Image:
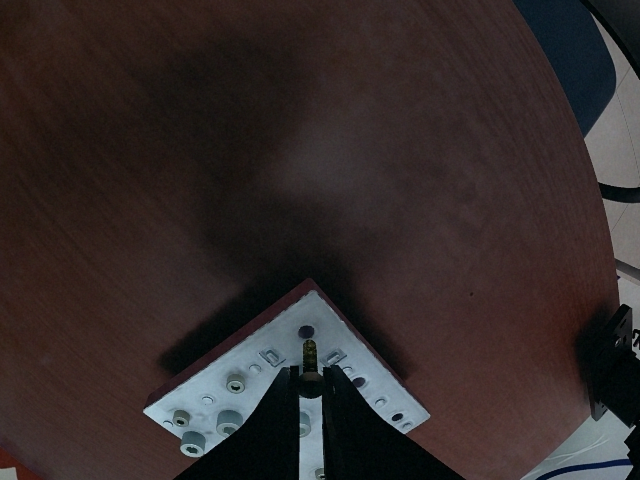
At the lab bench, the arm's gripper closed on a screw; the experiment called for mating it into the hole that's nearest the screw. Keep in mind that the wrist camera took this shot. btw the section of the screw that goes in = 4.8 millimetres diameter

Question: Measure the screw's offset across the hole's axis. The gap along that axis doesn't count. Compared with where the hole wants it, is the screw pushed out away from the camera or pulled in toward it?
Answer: Pulled in
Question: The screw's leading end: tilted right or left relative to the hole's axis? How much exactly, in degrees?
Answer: Right, 6°
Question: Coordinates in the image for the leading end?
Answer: (309, 343)
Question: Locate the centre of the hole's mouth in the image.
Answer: (306, 332)
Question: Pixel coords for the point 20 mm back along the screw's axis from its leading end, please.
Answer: (310, 380)
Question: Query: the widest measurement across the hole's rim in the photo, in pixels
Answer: 16 px
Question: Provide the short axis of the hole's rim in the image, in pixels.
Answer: 13 px
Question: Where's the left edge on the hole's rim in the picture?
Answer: (298, 334)
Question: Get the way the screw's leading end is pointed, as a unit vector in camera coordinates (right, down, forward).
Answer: [-0.05, -0.30, 0.95]
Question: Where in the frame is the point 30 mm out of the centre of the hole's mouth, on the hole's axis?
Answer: (317, 382)
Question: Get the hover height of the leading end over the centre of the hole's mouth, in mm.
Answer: 11.2 mm
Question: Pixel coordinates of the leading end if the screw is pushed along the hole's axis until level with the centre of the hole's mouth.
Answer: (305, 327)
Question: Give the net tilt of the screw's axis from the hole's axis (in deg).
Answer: 6°
